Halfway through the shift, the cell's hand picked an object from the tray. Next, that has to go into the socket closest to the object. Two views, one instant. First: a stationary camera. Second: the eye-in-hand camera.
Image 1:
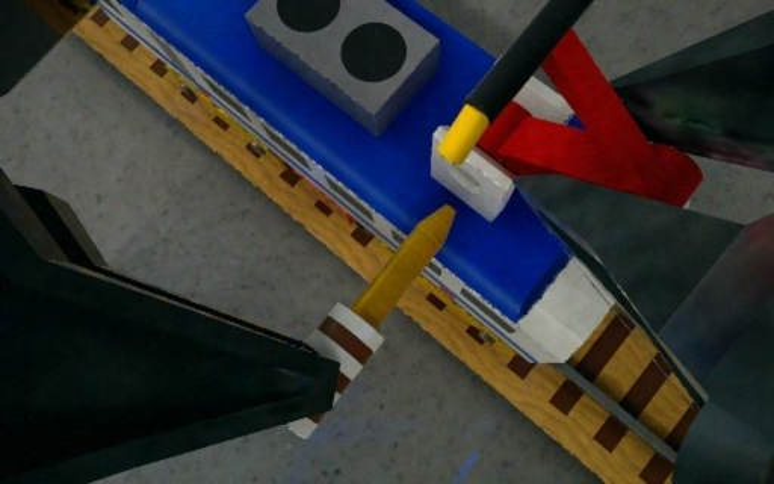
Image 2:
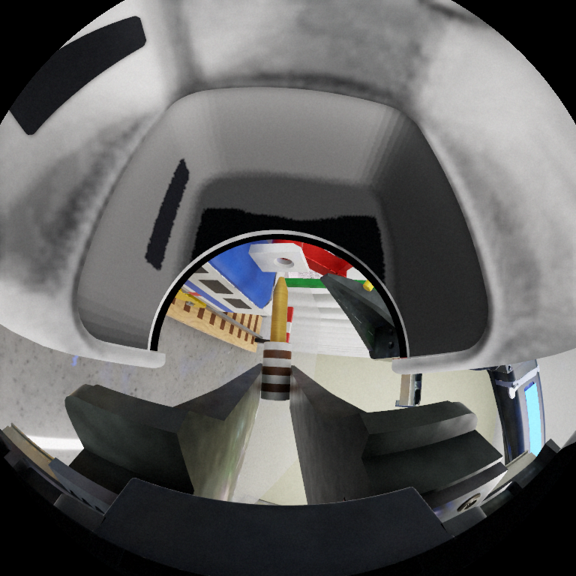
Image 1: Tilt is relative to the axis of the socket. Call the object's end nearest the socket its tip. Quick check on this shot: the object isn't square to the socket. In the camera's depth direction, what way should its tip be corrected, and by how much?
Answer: Toward the camera, 7°
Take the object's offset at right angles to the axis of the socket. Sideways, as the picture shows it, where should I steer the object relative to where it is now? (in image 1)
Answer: Further left
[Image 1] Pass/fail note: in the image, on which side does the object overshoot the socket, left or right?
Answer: Right
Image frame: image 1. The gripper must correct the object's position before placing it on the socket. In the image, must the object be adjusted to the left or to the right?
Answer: To the left
